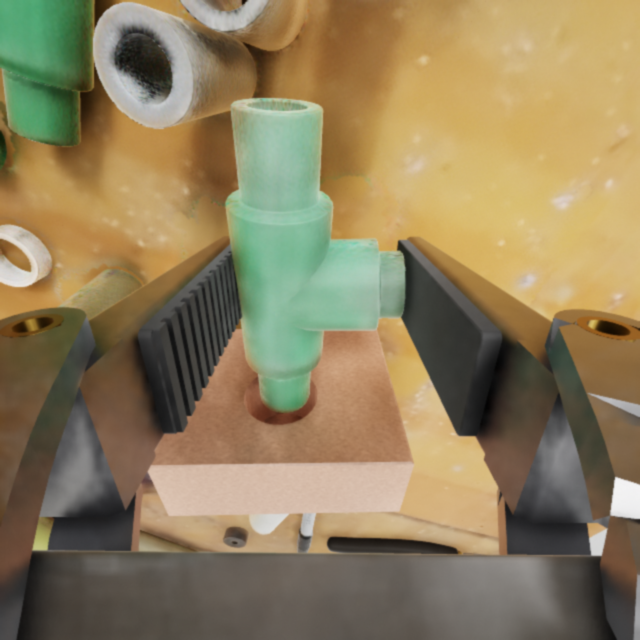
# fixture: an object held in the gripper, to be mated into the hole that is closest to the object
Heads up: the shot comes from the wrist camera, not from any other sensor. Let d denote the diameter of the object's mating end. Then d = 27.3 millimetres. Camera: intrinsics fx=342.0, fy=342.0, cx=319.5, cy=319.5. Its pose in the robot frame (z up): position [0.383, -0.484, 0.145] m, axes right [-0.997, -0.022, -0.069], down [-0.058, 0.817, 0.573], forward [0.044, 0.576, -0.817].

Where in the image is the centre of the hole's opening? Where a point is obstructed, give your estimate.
(281, 394)
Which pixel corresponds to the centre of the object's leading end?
(285, 392)
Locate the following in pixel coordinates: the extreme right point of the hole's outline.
(317, 391)
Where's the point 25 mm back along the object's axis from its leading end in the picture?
(283, 349)
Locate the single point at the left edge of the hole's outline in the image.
(243, 397)
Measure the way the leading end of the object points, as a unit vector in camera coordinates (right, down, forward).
[-0.04, 0.76, 0.65]
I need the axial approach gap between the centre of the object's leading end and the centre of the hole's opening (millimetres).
1.2
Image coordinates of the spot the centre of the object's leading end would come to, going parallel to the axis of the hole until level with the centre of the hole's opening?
(285, 394)
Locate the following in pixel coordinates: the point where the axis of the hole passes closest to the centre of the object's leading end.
(281, 392)
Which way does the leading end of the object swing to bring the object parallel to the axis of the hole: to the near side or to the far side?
Near side
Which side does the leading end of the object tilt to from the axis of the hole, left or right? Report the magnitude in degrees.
0°
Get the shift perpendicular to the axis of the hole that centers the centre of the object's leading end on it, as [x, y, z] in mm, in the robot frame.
[1.7, 0.0, 0.1]
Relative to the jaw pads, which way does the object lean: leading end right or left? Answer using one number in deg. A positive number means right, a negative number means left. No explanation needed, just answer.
-2
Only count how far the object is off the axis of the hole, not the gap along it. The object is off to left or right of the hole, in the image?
Right
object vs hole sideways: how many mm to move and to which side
1.6 mm, left
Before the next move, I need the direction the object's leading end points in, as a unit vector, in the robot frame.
[0.03, 1.00, -0.09]
